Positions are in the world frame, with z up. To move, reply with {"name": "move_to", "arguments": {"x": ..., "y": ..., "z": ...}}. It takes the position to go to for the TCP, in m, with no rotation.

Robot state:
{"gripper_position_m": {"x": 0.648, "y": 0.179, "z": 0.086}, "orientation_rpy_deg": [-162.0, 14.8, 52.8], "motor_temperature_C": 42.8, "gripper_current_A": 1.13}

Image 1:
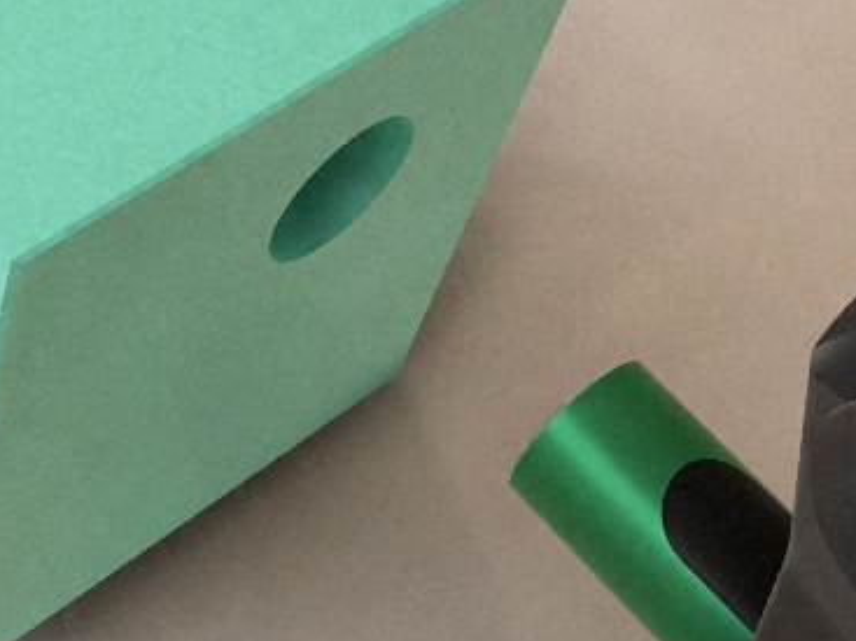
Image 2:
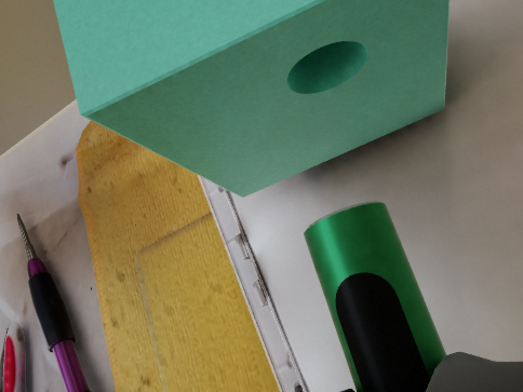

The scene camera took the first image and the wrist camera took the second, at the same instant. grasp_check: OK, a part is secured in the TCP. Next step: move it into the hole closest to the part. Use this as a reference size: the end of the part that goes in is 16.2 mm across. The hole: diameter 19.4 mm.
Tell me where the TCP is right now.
{"x": 0.648, "y": 0.179, "z": 0.086}
